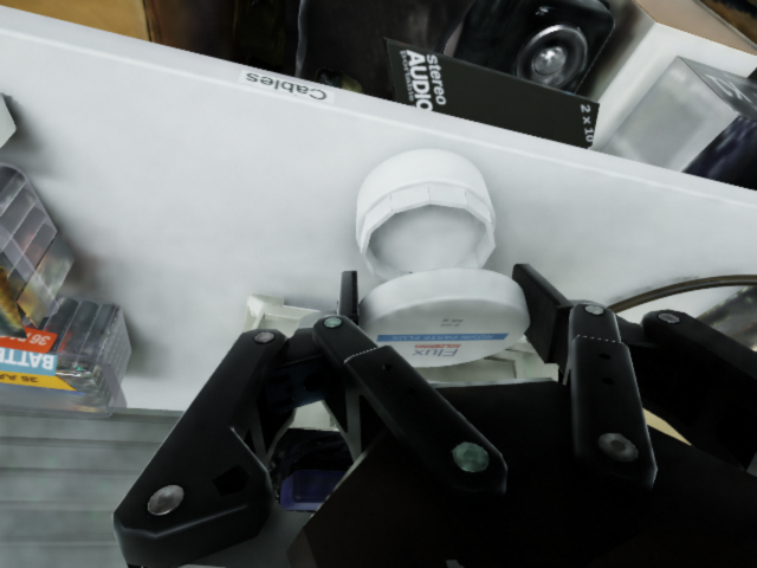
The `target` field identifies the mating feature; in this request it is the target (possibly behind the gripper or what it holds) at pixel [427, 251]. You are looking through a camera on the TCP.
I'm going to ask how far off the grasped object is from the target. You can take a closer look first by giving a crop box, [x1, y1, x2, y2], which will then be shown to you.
[280, 120, 560, 400]
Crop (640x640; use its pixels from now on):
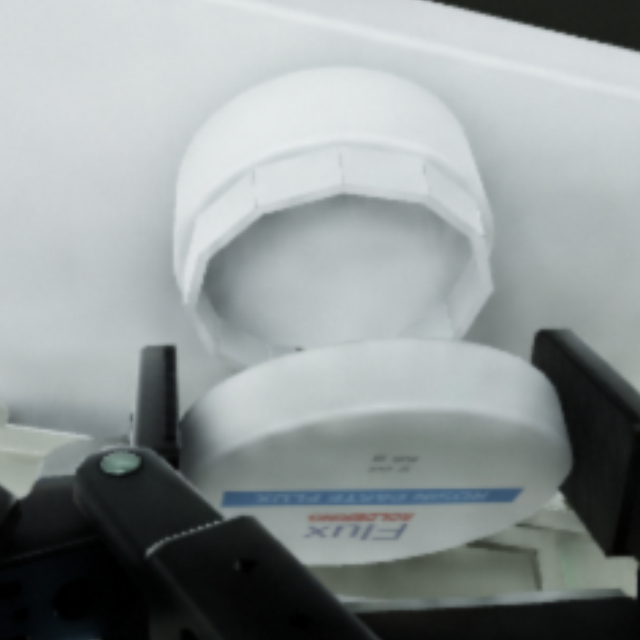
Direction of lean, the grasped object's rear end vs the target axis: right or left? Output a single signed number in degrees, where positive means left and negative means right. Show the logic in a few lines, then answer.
Leading end at [360, 433]
10 mm back along its center line: [368, 488]
If it were straight, that would be at [368, 485]
The difference has a component of 0.3 px right
At about 6.2 px/mm, that's 0.3 / 6.2 = 0.0 mm
Its rear end leans asin(0.0 / 10) = 0° that way
=> 0
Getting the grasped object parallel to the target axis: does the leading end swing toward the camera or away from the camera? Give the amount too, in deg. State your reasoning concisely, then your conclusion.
If it were straight, the grasped object would be seen about 58° from end-on
It's seen about 64° from end-on
Its rear end leans 64 - 58 = 6° away from the camera, so its leading end points toward the camera
=> Away, 6°
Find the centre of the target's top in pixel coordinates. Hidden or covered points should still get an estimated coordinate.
[338, 300]
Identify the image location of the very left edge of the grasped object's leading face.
[176, 458]
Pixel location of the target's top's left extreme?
[188, 322]
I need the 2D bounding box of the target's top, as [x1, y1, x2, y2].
[187, 186, 493, 388]
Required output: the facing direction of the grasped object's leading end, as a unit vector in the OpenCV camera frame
[-0.06, -0.86, 0.50]
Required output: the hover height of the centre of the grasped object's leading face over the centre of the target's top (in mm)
29.5 mm
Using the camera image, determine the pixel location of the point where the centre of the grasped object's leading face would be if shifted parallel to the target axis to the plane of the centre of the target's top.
[342, 302]
